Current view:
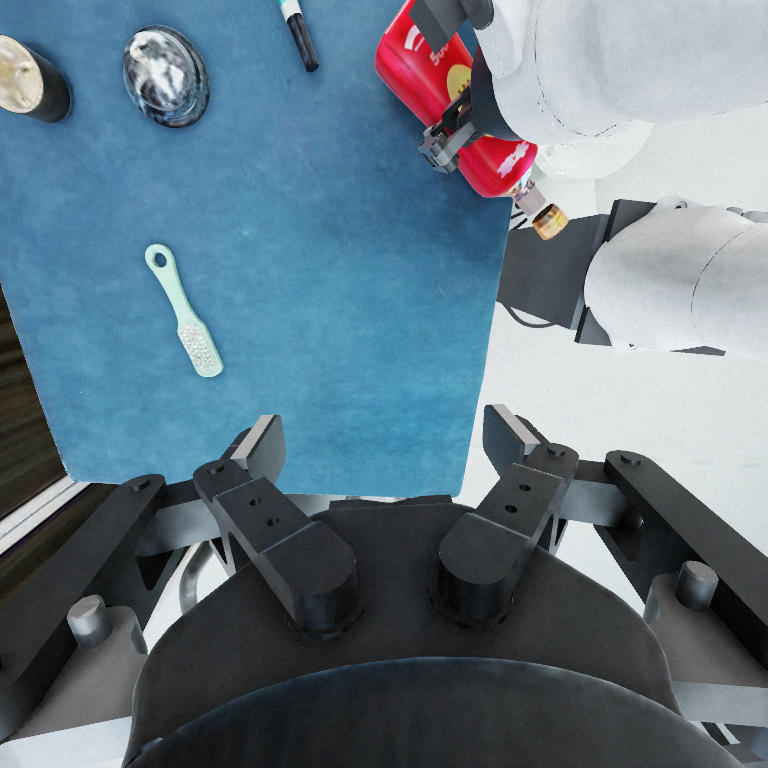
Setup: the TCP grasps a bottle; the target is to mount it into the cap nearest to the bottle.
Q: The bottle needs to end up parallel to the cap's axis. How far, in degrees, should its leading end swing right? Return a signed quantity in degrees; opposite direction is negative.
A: 2
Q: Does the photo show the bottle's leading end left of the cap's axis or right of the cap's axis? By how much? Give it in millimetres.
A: 1.2 mm left
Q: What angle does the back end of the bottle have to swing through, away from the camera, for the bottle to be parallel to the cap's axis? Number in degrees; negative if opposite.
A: 4
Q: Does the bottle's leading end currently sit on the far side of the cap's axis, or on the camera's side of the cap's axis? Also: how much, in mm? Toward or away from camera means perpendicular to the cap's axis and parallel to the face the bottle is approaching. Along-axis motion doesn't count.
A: Can't tell exactly from this view: somewhere between 10.0 mm to the camera's side and 10.0 mm to the far side. A closer look or another angle would help.
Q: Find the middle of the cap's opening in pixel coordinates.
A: (542, 213)
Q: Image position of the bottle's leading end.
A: (536, 207)
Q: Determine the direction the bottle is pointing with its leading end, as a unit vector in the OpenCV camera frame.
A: [0.73, 0.60, 0.32]
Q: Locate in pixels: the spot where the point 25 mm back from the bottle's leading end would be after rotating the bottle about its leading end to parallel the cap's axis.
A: (521, 190)
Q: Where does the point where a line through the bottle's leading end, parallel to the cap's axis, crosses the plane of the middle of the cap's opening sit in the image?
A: (541, 213)
